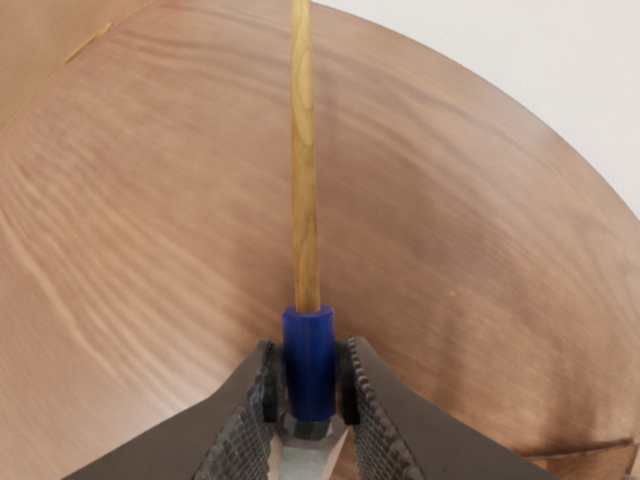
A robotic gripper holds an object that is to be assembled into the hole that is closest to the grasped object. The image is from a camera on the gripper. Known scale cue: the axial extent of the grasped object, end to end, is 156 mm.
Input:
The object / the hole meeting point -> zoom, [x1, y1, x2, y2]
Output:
[200, 240, 440, 480]
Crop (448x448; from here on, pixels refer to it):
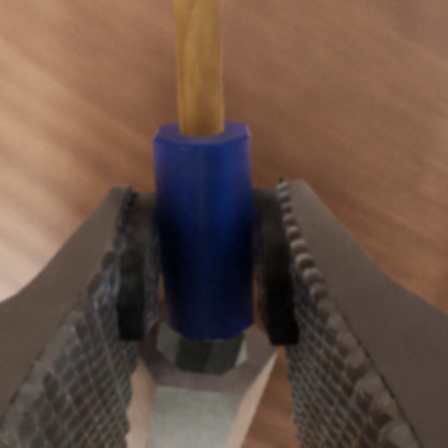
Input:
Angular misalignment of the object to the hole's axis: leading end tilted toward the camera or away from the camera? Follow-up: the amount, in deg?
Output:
Toward, 6°
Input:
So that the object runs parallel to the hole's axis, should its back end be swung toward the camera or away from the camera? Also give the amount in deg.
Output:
Toward, 6°
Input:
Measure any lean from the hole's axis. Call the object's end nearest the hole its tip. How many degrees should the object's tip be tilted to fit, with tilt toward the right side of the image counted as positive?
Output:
-13°
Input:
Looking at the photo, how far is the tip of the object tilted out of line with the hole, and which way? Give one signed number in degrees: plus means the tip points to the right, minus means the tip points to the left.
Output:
13°
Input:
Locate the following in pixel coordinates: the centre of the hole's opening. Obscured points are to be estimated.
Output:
(202, 341)
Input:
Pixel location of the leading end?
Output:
(210, 318)
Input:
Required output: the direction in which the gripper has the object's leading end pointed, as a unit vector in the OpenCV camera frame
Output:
[0.03, 1.00, 0.03]
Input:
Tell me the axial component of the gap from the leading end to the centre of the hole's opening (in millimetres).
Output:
6.3 mm
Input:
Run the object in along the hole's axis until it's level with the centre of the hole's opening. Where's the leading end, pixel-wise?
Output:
(204, 341)
